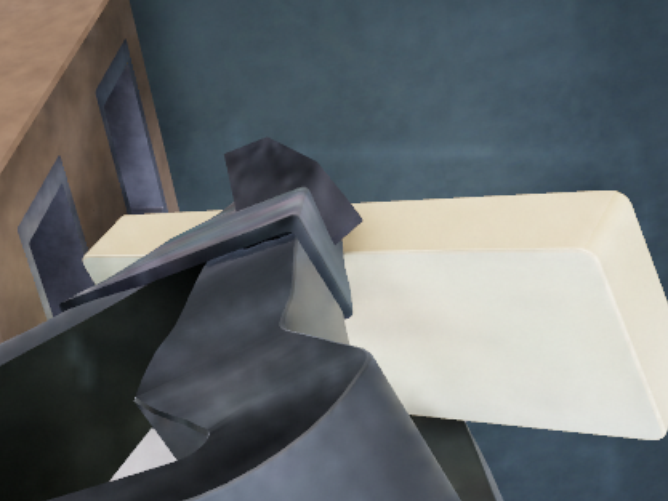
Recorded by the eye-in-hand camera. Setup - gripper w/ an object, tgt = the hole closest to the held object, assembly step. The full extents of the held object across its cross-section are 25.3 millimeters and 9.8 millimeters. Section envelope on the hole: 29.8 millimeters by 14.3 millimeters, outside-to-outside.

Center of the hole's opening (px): (72, 295)
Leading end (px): (138, 302)
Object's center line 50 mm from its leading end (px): (431, 311)
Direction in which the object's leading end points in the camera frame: [-0.70, 0.05, 0.72]
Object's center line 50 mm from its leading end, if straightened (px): (490, 304)
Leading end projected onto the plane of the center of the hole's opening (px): (90, 302)
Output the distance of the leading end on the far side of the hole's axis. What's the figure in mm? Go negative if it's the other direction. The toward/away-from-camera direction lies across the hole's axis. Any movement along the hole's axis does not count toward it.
7.1
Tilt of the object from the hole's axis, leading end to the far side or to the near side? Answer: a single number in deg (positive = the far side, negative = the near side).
27
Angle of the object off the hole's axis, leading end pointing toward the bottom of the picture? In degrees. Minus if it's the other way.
-1
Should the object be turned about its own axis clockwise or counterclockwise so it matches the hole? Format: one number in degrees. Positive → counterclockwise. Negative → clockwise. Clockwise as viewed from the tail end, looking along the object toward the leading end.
0
